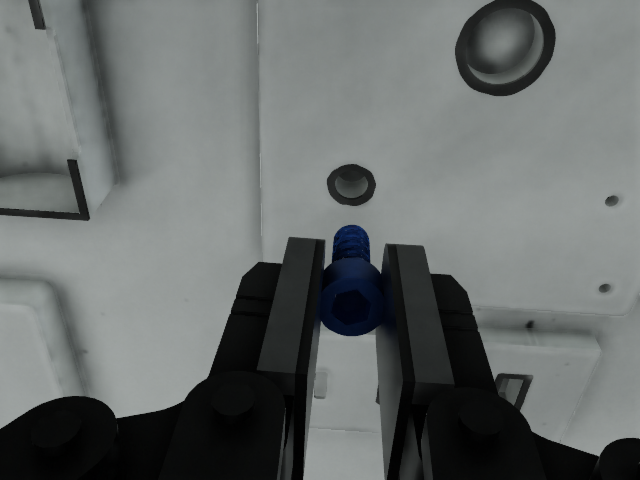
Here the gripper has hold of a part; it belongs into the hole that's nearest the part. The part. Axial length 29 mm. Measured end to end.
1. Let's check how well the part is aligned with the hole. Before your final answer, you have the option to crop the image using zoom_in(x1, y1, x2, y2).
zoom_in(190, 110, 470, 390)
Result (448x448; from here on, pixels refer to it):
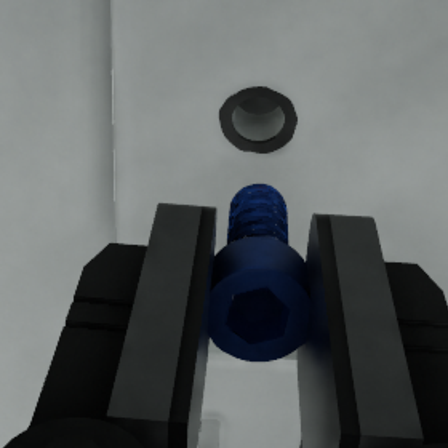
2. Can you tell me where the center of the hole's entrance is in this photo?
(258, 120)
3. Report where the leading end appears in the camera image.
(258, 209)
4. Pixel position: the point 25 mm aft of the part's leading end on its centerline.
(258, 300)
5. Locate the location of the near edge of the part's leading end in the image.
(258, 182)
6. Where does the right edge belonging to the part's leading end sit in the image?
(287, 210)
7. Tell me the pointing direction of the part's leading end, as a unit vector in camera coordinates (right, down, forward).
[0.05, -0.42, 0.90]
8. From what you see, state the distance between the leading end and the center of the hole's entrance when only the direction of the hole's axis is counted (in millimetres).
25.9 mm
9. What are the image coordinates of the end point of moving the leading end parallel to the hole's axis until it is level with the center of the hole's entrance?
(259, 119)
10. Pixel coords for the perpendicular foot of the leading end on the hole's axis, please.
(256, 210)
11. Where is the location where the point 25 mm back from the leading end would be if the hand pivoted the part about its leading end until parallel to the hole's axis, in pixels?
(256, 330)
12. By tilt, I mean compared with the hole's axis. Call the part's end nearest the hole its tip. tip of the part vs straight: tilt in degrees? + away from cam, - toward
+10°
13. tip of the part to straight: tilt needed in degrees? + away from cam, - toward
-10°
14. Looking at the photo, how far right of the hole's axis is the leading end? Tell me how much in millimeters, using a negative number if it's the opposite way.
0.2
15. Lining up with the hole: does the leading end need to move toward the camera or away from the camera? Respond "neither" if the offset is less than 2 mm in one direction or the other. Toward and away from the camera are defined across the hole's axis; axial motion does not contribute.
neither
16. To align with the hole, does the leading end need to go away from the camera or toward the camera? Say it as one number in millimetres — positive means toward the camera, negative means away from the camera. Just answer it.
-0.2
